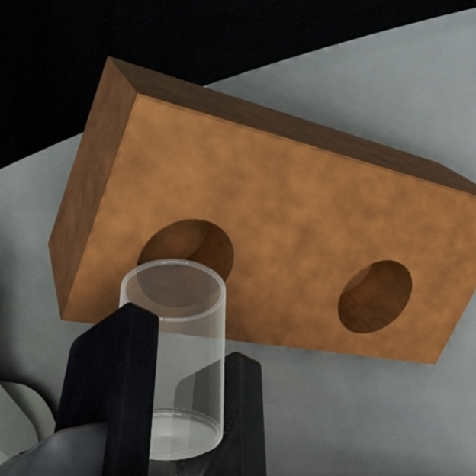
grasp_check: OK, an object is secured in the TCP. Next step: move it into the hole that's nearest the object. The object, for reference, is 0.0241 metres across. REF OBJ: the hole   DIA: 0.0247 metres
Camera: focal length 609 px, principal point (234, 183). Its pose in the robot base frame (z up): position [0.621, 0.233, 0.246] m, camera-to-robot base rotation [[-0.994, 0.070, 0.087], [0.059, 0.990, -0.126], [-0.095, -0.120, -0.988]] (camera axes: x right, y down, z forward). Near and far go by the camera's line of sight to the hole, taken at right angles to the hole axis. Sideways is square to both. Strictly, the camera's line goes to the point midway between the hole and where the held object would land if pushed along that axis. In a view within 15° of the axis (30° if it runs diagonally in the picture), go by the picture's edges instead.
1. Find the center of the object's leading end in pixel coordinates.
(173, 290)

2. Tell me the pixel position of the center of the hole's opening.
(186, 264)

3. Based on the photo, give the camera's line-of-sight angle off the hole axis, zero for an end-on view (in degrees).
35

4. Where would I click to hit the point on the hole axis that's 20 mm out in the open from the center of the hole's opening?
(211, 310)

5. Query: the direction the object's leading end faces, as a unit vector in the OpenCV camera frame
[-0.03, -0.71, 0.70]

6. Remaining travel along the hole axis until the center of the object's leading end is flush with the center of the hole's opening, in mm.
8.4 mm

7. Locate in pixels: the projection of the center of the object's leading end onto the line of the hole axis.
(196, 282)

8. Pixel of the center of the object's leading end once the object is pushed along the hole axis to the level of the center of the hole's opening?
(164, 272)

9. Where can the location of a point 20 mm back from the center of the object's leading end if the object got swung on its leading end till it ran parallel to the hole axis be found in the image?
(198, 343)

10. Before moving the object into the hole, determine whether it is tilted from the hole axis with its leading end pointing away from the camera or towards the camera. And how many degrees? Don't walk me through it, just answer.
15 deg towards

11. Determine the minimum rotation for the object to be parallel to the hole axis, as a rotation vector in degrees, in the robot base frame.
[18, -12, 17]

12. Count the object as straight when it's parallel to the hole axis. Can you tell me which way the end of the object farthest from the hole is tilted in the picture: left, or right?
Left

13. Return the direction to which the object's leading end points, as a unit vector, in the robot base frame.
[0.04, -0.79, -0.61]

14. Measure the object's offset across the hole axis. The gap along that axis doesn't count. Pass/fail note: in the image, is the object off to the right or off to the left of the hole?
Off to the left

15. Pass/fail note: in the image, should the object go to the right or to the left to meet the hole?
To the right

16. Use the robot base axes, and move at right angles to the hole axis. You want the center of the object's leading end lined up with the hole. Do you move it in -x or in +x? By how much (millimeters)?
5.1 mm -x
